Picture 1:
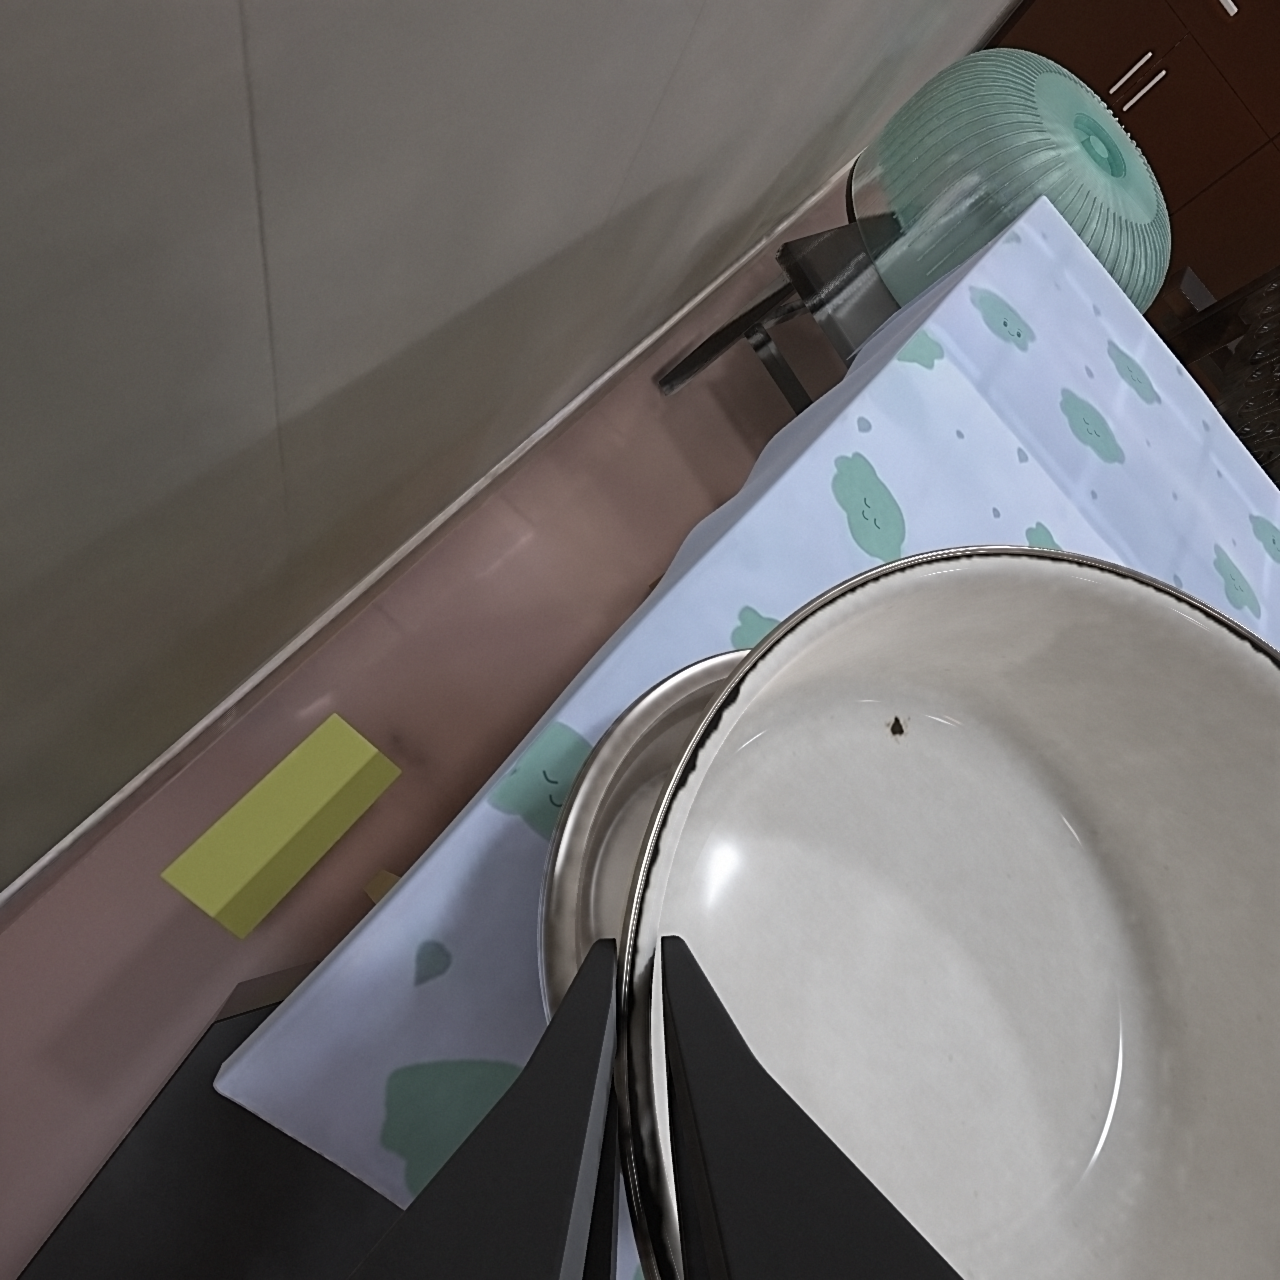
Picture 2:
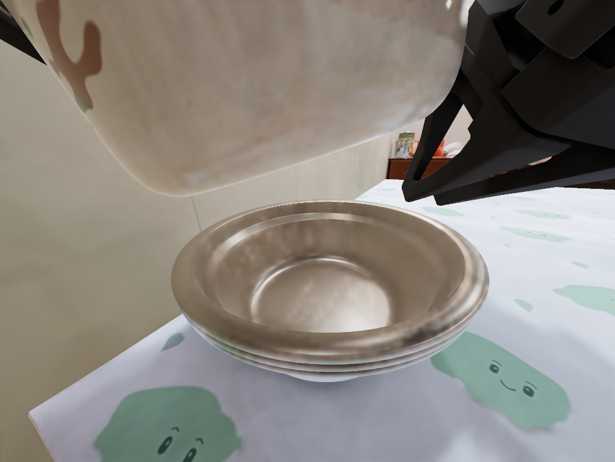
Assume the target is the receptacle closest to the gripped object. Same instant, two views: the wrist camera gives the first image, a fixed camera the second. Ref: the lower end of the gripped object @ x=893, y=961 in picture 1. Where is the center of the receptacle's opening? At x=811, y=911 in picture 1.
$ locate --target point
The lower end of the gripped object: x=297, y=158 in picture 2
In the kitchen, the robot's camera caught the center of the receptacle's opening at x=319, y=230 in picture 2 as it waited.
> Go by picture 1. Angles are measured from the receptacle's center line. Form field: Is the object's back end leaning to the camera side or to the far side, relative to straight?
The back end leans 14° to the camera side.
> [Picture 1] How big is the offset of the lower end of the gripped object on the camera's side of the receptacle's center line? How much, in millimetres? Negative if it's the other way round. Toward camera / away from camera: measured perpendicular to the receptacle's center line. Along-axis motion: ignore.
12.4
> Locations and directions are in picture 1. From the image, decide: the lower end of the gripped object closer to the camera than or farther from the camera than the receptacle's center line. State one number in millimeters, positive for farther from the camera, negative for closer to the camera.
-12.4
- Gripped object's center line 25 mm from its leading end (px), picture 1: x=955, y=975
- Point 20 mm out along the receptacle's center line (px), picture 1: x=853, y=917
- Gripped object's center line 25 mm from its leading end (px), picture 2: x=282, y=109
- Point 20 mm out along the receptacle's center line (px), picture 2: x=319, y=202
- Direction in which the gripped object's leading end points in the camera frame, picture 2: [0.28, 0.88, 0.38]
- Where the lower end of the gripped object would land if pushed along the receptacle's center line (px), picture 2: x=301, y=236
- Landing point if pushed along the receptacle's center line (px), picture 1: x=777, y=937
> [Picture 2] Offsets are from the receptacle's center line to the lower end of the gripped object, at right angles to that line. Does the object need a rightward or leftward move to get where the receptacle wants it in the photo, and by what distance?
Rightward, 12.6 mm
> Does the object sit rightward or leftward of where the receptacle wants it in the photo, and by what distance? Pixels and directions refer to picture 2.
Leftward, 12.6 mm
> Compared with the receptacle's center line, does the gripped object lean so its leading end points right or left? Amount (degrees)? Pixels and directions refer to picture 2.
14 degrees right
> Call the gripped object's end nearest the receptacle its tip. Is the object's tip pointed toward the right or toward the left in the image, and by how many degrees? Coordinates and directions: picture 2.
Toward the right, 14°
